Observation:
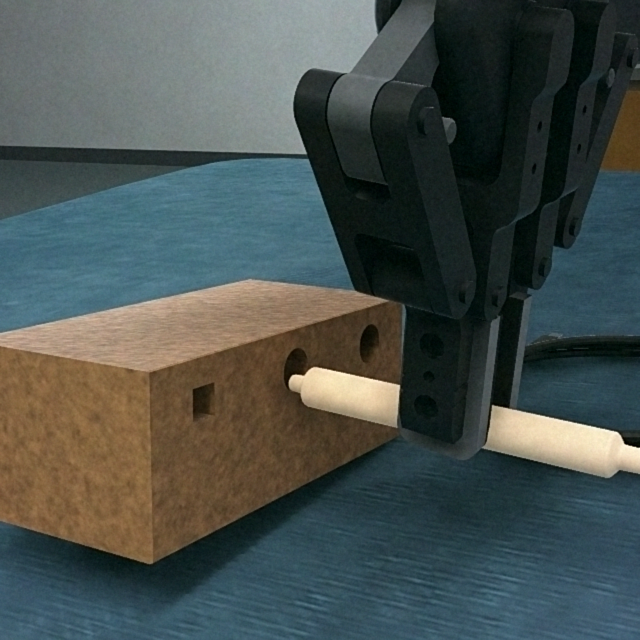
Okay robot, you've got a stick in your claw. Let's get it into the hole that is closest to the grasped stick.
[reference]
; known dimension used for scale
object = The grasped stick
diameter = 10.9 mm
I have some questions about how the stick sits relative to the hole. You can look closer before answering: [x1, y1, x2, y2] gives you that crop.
[250, 270, 450, 470]
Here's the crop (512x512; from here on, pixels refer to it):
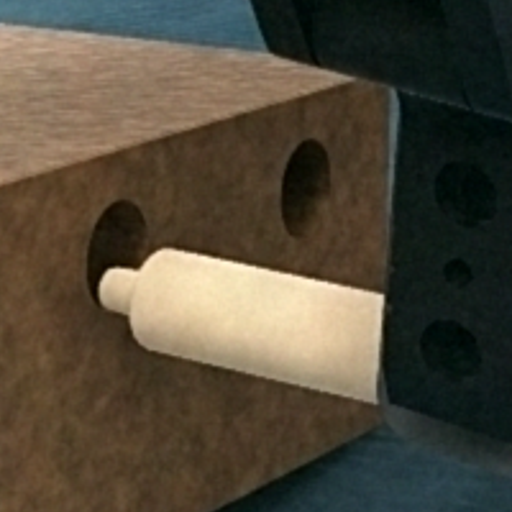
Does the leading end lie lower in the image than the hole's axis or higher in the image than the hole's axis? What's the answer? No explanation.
Lower
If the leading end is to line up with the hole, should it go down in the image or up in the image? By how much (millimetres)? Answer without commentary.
Up, 3.5 mm
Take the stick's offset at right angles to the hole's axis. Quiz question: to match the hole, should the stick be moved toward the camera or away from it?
Away from it
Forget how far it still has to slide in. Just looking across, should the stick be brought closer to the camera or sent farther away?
farther away
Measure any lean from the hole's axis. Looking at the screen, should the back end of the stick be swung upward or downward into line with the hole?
upward
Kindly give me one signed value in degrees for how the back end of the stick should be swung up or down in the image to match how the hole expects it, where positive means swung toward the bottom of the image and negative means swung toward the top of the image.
-3°
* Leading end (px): (107, 287)
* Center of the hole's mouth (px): (117, 256)
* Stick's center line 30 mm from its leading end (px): (347, 342)
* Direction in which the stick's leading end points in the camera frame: [-0.84, -0.16, 0.52]
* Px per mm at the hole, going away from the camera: 4.8
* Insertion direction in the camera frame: [-0.85, -0.11, 0.52]
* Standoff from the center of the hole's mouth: 2.7 mm
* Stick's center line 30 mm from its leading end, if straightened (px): (350, 327)
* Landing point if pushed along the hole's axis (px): (86, 283)
